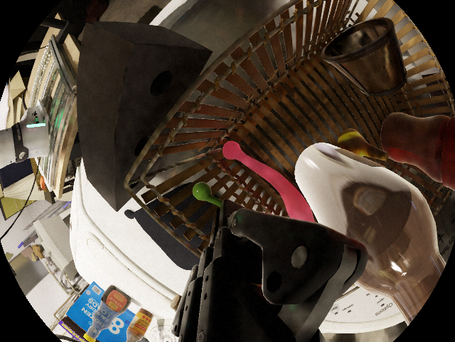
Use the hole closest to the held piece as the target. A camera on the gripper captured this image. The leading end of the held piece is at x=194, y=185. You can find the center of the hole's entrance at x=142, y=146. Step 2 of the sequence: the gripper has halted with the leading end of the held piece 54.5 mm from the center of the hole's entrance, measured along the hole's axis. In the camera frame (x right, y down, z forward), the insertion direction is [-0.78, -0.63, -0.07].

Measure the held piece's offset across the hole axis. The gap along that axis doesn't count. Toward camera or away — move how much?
4.4 mm toward the camera.
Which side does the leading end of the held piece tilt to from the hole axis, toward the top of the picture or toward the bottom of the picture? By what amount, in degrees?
Up, 1°
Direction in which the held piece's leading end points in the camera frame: [-0.75, -0.65, -0.11]
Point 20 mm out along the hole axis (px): x=159, y=161
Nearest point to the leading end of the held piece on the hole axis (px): x=191, y=188
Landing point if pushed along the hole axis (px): x=146, y=144
